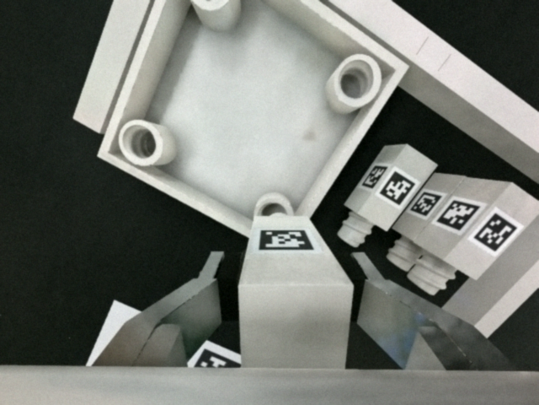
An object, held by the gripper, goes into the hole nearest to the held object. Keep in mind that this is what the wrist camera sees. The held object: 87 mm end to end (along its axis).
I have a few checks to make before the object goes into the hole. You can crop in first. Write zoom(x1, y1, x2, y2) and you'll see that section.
zoom(180, 180, 330, 330)
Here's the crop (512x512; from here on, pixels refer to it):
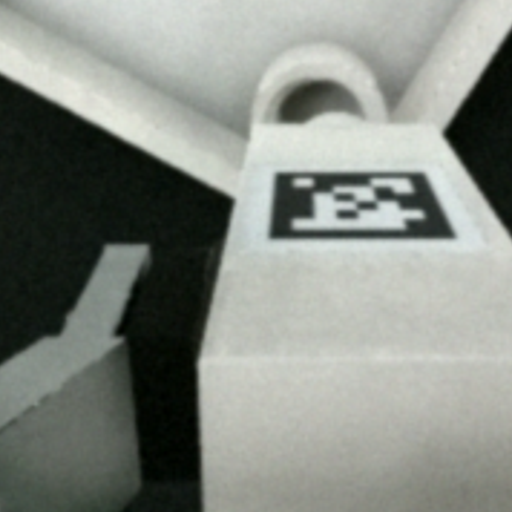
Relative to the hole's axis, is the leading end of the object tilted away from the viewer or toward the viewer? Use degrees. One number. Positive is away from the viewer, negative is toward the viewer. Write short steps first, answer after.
If it were straight, the object would be seen about 20° from end-on
It's seen about 20° from end-on
Its rear end leans 20 - 20 = 0°
Answer: 0
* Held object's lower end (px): (335, 158)
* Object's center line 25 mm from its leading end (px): (343, 207)
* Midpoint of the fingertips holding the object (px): (362, 296)
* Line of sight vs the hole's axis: 17°
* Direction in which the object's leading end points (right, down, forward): [-0.01, -0.22, 0.98]
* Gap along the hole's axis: 18.8 mm
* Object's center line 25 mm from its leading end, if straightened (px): (341, 208)
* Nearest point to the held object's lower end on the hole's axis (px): (317, 153)
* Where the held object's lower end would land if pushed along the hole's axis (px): (332, 130)
